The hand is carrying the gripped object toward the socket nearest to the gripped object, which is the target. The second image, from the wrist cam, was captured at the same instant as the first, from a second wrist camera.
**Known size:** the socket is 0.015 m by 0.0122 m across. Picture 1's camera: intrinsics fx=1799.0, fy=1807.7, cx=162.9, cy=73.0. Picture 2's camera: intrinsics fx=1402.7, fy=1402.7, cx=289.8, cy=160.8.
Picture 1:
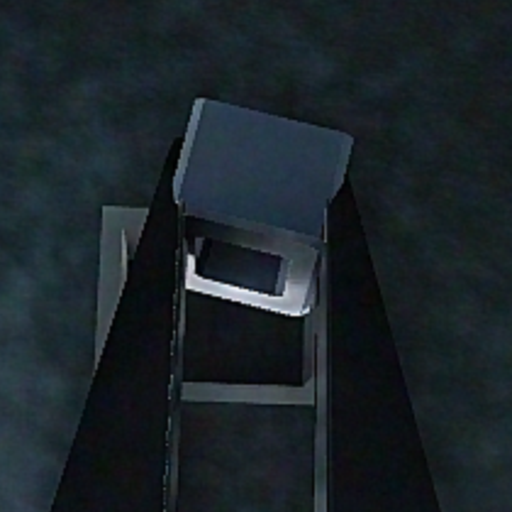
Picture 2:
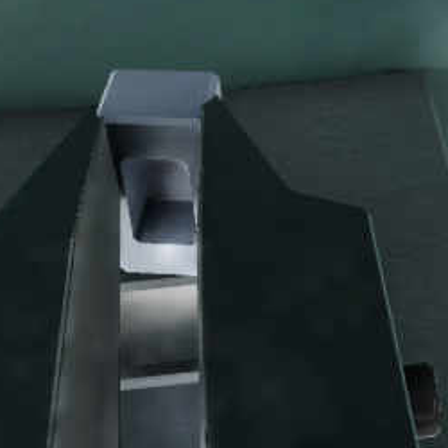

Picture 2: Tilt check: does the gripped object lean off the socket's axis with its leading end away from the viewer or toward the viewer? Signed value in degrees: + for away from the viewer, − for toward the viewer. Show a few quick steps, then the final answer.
If it were straight, the gripped object would be seen about 46° from end-on
It's seen about 48° from end-on
Its rear end leans 48 - 46 = 2° away from the viewer, so its leading end points toward the viewer
=> -2
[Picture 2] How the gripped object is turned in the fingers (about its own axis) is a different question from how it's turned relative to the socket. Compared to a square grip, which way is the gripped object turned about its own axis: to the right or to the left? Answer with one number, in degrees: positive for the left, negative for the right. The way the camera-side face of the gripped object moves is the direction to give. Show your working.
Across its leading end, its midline runs from [128, 248] to [229, 253]
Square in the fingers, that would run from [127, 256] to [230, 246]
So it's rolled about 12° to the left
=> 12
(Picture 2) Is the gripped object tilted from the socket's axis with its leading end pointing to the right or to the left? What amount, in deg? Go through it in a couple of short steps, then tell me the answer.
Leading end at [178, 251]
10 mm back along its center line: [167, 175]
If it were straight, that would be at [167, 176]
The difference has a component of 0.6 px to the right
At about 10.47 px/mm, that's 0.6 / 10.47 = 0.1 mm
Its rear end leans asin(0.1 / 10) = 1° that way, so its leading end points to the left
=> 1 deg left
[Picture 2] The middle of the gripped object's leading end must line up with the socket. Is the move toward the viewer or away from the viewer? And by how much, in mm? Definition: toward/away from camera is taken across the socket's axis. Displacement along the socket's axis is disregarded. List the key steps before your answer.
Picture 2: leading end at [178, 251], socket at [169, 329]
Picture 1: leading end at [248, 253], socket at [216, 304]
Let g be the gap along the axis, d the offset away from picture 2's camera, and s the offset to the right in picture 2
s ≈ 2.3 mm
In picture 2 it looks 7.5 mm out along the axis: 0.69 g + 0.73 d - 0.01 s = 7.5
In picture 1 it looks 3.9 mm out along the axis: 0.22 g + 0.97 d + 0.14 s = 3.9
Solving: g = 9.2 mm, d = 1.6 mm
=> 1.6 mm toward
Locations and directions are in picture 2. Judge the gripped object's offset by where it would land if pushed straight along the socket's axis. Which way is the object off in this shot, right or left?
It's off to the right.
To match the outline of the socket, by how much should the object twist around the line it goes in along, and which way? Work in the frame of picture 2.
Anticlockwise, 12°.
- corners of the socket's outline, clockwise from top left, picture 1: [123, 224], [314, 230], [312, 386], [116, 379]
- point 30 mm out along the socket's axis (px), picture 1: [225, 198]
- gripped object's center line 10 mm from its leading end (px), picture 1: [254, 214]
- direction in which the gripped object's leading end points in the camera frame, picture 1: [0.00, 0.36, 0.93]
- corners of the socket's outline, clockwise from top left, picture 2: [97, 295], [237, 280], [245, 366], [95, 382]
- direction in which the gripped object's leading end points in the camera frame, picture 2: [0.06, 0.77, 0.63]
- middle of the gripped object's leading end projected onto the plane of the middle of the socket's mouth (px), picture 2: [188, 314]
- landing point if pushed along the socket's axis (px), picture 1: [244, 282]
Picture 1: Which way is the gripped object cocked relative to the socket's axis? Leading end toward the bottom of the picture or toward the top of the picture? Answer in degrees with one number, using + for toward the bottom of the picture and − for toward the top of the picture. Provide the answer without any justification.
1
